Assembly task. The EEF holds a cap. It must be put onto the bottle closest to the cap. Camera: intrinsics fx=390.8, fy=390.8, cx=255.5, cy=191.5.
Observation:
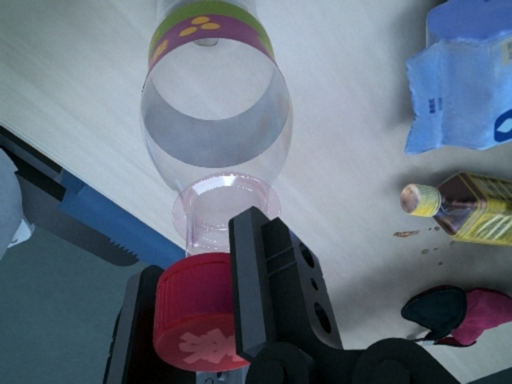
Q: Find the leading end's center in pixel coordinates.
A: (214, 287)
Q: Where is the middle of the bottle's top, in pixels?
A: (231, 254)
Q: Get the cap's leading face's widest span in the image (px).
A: 113 px
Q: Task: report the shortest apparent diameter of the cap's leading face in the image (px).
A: 65 px
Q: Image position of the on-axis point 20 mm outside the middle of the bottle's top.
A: (237, 320)
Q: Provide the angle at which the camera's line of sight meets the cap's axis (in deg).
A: 55 deg
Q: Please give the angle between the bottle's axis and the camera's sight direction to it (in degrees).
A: 51 deg
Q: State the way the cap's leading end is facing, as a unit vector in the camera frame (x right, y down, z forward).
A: [-0.10, -0.67, 0.74]
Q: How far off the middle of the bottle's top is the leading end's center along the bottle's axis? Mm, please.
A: 8 mm
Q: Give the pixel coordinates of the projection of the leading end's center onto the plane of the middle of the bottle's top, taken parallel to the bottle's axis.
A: (213, 262)
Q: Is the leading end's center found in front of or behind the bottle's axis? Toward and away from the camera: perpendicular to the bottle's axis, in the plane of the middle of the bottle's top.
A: Behind
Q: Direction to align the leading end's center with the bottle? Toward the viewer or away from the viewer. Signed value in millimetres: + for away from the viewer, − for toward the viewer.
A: -2
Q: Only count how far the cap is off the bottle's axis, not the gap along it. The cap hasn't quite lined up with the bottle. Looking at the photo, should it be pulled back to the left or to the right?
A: It should be pulled back to the right.
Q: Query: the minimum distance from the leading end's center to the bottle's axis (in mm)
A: 6 mm
